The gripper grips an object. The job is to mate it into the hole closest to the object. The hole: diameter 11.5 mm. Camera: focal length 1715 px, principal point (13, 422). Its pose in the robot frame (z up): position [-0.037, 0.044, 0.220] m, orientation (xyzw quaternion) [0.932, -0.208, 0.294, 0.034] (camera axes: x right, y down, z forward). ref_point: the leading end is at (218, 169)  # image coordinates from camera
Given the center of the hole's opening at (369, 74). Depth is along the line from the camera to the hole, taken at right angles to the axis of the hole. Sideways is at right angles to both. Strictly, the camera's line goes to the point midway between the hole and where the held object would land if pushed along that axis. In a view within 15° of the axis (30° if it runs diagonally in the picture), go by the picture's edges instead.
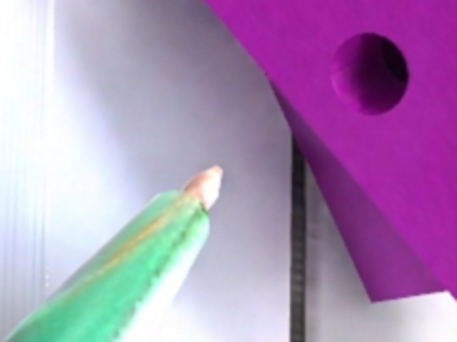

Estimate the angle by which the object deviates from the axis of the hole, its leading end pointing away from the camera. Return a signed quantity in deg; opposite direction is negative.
-17

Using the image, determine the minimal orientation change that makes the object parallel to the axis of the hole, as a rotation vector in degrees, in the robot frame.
[-6, 13, -20]

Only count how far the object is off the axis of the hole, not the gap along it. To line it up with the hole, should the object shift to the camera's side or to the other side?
the camera's side

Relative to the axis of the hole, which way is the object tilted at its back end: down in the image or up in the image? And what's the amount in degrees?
18° down

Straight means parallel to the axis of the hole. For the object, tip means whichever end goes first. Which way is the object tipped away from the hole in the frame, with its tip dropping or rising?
rising
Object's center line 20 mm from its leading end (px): (135, 275)
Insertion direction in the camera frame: [0.56, -0.38, 0.74]
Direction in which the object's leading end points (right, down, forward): [0.55, -0.70, 0.46]
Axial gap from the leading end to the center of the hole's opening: 38.9 mm
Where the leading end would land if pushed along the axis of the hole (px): (347, 95)
